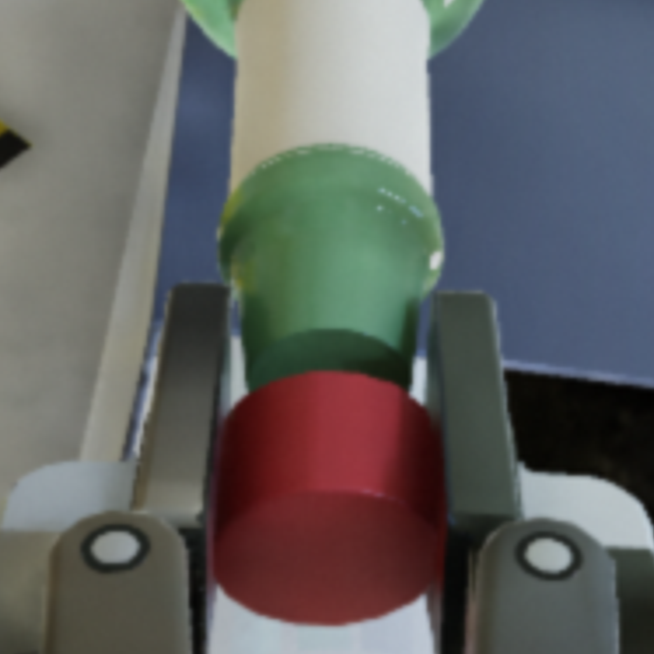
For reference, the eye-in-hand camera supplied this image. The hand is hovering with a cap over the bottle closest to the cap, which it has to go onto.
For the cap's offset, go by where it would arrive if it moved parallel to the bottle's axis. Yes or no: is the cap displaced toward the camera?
No
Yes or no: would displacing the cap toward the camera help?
Yes
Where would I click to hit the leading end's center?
[327, 442]
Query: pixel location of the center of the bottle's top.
[329, 383]
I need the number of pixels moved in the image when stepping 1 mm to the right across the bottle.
9.5
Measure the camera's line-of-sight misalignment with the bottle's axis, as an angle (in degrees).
50°
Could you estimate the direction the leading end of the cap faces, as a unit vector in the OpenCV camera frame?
[-0.02, -0.68, 0.74]
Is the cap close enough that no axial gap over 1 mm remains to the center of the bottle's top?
No
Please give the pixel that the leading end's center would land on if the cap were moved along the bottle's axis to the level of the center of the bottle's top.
[327, 396]
